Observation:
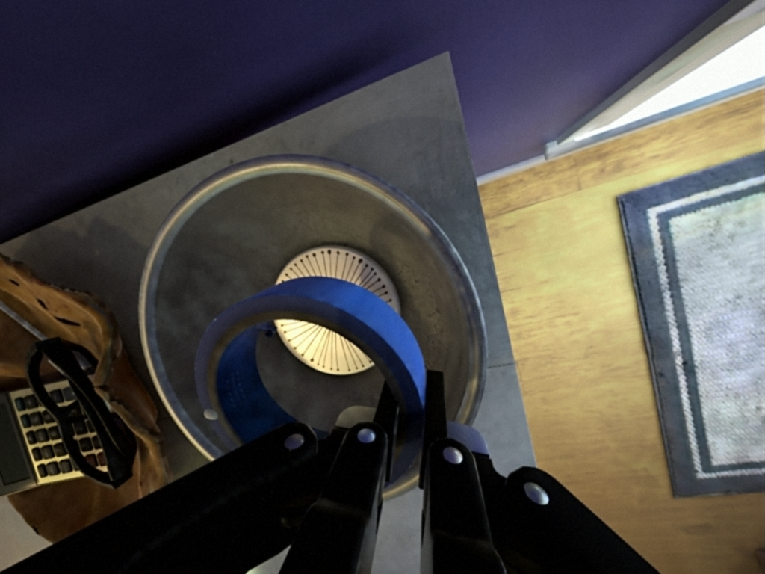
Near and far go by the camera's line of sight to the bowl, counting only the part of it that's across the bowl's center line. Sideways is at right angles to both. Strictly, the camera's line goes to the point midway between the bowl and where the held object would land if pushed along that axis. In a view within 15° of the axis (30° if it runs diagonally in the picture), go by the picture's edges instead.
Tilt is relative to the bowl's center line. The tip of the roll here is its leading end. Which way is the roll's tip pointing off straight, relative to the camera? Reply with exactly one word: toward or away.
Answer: toward

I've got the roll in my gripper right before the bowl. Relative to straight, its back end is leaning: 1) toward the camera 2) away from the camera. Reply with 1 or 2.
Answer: 2

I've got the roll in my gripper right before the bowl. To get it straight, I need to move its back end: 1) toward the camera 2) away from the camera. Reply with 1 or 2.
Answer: 1

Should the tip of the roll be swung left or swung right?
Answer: It should be swung right.

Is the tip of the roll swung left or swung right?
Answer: It's swung left.

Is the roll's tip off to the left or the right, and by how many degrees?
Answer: The left, 4°

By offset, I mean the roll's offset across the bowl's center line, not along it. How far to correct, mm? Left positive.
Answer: 18.5 mm
